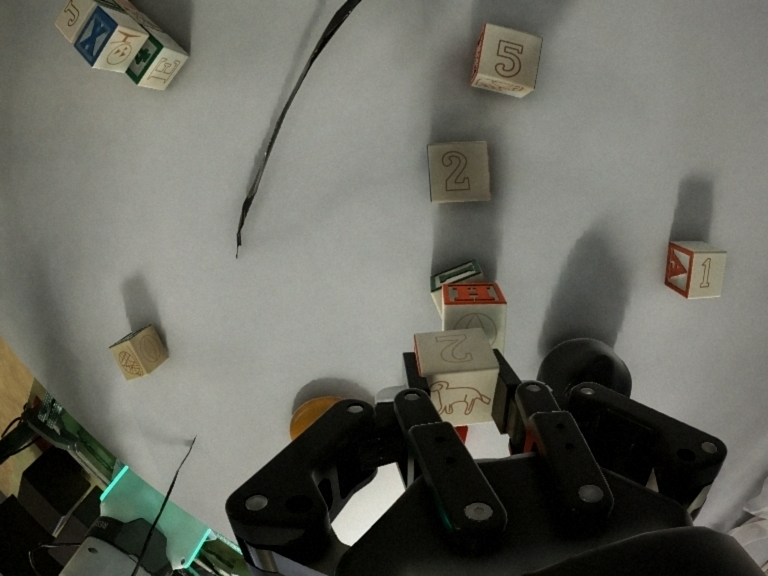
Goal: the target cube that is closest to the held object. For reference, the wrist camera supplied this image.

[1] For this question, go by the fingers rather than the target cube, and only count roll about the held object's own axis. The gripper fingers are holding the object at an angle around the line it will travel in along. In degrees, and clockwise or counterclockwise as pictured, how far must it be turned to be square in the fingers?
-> 3 degrees, clockwise
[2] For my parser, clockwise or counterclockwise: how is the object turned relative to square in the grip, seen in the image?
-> counterclockwise
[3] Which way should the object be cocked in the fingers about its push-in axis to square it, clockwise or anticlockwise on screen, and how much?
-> clockwise, 3°
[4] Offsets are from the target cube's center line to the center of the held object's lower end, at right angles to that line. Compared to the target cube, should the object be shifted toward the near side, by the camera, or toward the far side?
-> Toward the near side, 5.1 mm.
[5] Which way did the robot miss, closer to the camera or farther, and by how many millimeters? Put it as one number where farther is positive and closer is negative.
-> +5.1 mm
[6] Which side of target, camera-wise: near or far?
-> Far.
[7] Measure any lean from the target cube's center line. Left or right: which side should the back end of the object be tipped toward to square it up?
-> Left
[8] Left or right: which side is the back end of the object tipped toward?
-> Right
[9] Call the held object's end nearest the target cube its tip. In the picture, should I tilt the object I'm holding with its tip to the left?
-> No
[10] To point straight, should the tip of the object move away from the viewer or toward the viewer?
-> away
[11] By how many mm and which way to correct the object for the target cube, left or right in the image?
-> 14.0 mm right
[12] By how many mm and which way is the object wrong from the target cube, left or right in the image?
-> 14.0 mm left
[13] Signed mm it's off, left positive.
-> 14.0 mm
